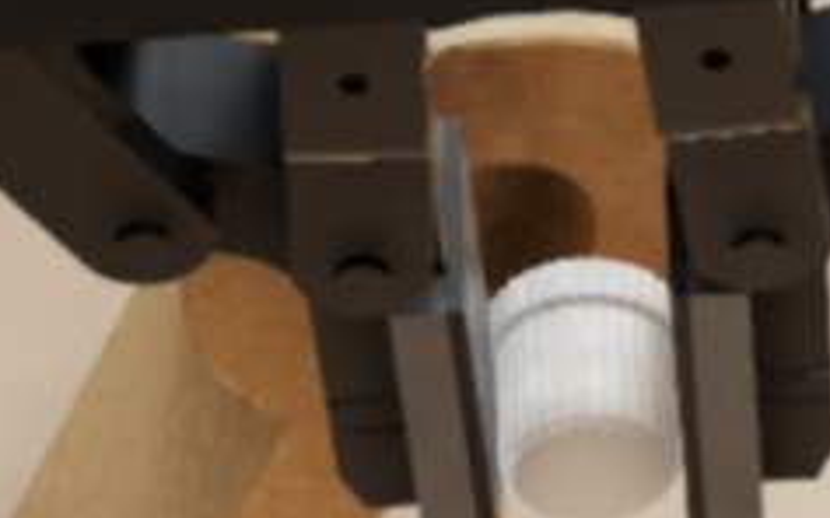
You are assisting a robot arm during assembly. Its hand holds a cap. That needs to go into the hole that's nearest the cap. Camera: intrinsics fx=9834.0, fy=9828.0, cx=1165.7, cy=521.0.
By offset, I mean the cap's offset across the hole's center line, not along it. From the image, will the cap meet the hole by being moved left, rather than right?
Yes

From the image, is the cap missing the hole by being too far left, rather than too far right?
No

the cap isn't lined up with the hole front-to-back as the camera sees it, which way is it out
forward, toward the camera

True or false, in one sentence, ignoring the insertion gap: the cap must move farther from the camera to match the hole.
True, it must move farther from the camera.

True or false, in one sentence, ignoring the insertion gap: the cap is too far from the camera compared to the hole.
False, it is not too far from the camera.

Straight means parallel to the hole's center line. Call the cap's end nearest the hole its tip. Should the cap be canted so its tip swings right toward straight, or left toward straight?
Left

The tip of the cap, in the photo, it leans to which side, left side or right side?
right
